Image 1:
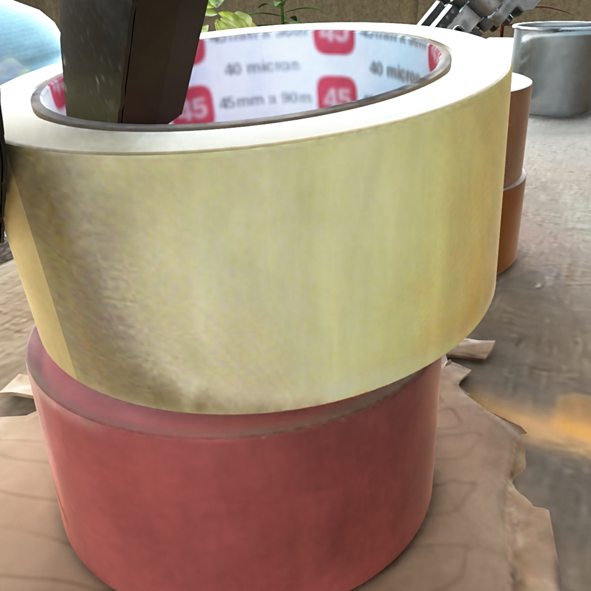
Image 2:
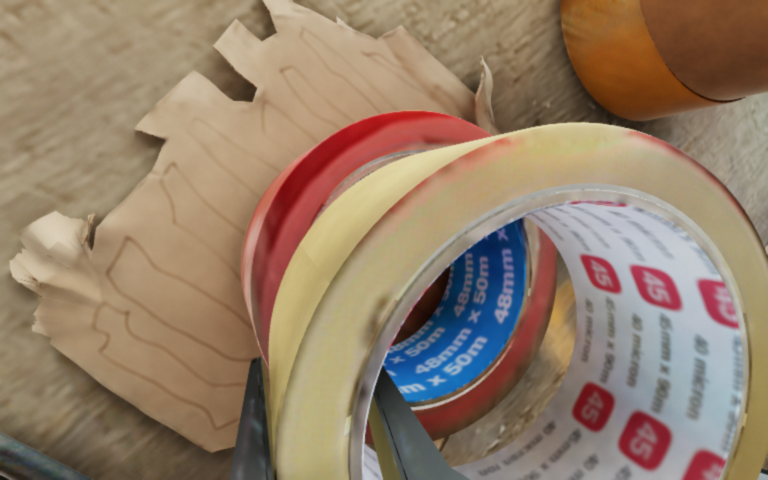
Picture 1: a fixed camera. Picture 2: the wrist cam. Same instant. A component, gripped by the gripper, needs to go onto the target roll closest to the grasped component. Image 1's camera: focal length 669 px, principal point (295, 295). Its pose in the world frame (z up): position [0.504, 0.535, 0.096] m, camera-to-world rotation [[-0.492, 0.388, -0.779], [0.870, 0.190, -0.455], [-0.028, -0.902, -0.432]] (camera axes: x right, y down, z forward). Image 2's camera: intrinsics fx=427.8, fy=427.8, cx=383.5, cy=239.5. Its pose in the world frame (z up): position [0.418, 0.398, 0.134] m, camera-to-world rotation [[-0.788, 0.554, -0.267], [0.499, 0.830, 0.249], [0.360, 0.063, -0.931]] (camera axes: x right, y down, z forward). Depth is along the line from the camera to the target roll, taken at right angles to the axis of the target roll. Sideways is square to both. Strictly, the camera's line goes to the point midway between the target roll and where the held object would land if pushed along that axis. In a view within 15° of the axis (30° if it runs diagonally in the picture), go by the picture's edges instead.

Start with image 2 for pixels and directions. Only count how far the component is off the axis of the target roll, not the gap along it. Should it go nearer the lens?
Yes

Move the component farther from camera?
No

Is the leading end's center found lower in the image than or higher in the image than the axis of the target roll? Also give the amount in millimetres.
lower, 10.5 mm

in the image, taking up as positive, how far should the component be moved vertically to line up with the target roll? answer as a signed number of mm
+10.5 mm

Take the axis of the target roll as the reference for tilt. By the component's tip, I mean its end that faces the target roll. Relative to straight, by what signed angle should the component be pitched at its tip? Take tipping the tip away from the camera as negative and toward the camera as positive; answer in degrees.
+3.4°

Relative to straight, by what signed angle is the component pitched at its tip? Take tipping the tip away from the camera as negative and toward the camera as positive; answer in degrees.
-3.4°

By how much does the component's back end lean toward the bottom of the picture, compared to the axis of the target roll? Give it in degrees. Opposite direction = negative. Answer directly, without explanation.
4.6

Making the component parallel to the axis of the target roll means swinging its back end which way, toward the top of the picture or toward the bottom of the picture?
up
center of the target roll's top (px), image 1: (238, 311)
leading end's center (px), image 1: (266, 271)
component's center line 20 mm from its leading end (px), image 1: (256, 189)
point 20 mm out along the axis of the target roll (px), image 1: (232, 237)
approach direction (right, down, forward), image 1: [0.03, 0.90, 0.43]
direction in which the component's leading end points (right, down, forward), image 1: [0.08, 0.86, 0.50]
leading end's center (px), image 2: (459, 336)
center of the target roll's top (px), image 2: (426, 281)
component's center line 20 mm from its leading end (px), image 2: (499, 365)
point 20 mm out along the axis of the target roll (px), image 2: (461, 293)
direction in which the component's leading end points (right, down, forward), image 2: [-0.28, -0.11, 0.95]
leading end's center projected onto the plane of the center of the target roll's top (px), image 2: (433, 323)
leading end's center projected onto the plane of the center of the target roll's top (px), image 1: (269, 330)
